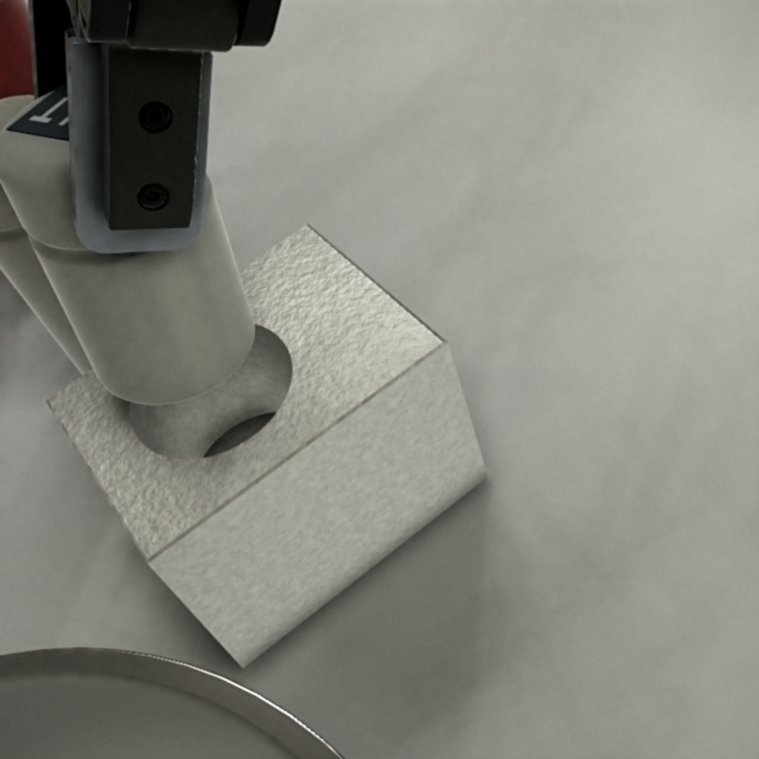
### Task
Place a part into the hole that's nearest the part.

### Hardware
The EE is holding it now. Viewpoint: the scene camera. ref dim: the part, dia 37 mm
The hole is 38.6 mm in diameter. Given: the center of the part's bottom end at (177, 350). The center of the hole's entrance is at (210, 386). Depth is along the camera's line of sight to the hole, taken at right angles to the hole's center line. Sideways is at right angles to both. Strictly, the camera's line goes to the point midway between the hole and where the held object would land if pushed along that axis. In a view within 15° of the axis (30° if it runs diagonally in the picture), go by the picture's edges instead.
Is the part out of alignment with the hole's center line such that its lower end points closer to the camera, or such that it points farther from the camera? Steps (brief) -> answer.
If it were straight, the part would be seen about 48° from end-on
It's seen about 50° from end-on
Its tail end leans 50 - 48 = 2° farther from the camera, so its lower end points closer to the camera
So: Closer
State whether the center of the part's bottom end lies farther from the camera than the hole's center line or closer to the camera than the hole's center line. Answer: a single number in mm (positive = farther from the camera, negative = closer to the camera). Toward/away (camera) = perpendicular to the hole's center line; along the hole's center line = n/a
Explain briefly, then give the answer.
Lower end at (177, 350), hole at (210, 386)
Gap along the axis ≈ 4.1 mm
Pushed straight in, it lands at (185, 361)
Its miss has a component of 34.5 px farther from the camera
Scale that way ≈ 3.07 px/mm
Offset = 34.5 / 3.07 = 11.2 mm
So: +11.2
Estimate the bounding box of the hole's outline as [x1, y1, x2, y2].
[129, 321, 292, 459]
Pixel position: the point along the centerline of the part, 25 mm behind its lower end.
(143, 264)
